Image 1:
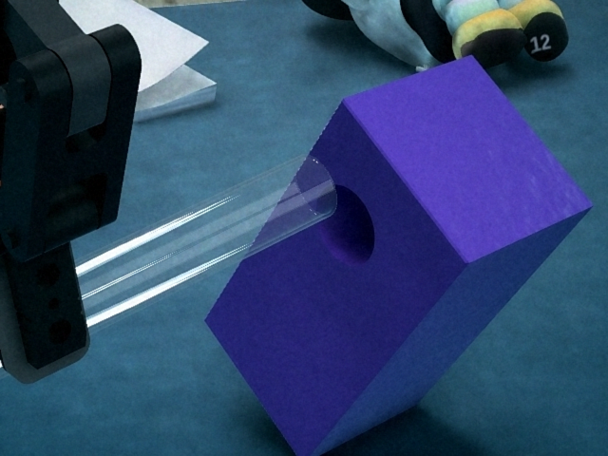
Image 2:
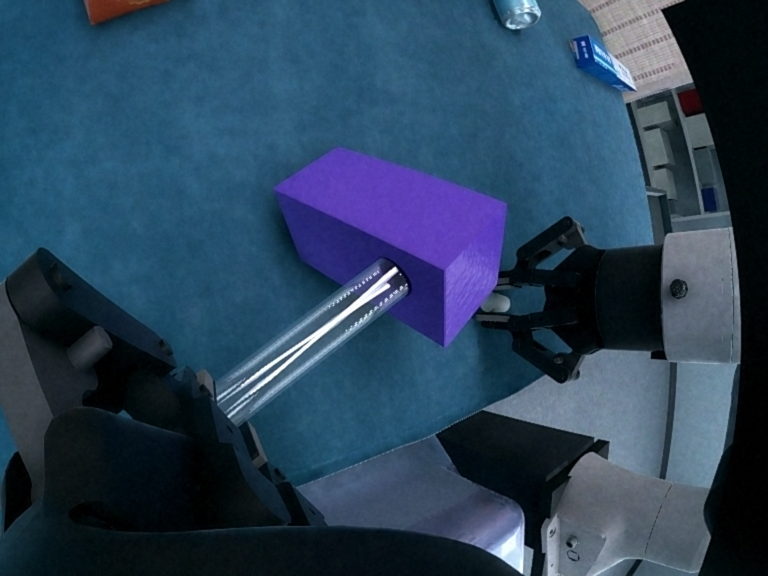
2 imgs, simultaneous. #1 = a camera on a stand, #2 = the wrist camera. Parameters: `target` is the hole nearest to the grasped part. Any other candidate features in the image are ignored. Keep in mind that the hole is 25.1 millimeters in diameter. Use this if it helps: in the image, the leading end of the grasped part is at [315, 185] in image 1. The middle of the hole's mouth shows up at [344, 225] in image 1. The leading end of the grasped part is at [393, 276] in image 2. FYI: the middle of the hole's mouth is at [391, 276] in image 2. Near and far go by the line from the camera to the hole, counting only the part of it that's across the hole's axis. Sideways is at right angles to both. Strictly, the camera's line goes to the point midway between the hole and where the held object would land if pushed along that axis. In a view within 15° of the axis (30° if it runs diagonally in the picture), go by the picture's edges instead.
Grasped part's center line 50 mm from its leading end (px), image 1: [174, 253]
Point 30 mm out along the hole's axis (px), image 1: [267, 257]
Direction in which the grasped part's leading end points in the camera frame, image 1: [0.77, -0.38, 0.51]
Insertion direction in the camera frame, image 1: [0.74, -0.30, 0.61]
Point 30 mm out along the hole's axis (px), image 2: [349, 317]
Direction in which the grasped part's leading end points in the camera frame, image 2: [0.74, -0.57, 0.35]
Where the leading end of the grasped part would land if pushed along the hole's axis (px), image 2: [403, 267]
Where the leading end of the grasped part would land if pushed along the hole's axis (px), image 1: [333, 178]
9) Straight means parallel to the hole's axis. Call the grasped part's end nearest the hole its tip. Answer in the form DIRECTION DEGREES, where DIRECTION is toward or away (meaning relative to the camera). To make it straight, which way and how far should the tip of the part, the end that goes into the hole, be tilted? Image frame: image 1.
away 7
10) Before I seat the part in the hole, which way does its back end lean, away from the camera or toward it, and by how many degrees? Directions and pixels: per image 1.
Away from the camera, by 7 degrees.
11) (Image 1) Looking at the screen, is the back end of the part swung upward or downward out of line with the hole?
downward
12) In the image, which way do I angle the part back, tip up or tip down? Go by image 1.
Tip down
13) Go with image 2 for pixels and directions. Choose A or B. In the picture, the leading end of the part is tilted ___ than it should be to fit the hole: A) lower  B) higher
A
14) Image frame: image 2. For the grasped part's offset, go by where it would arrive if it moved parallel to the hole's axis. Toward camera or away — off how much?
14.4 mm toward the camera.
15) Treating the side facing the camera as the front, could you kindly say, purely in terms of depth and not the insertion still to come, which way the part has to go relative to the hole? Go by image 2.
Toward the back
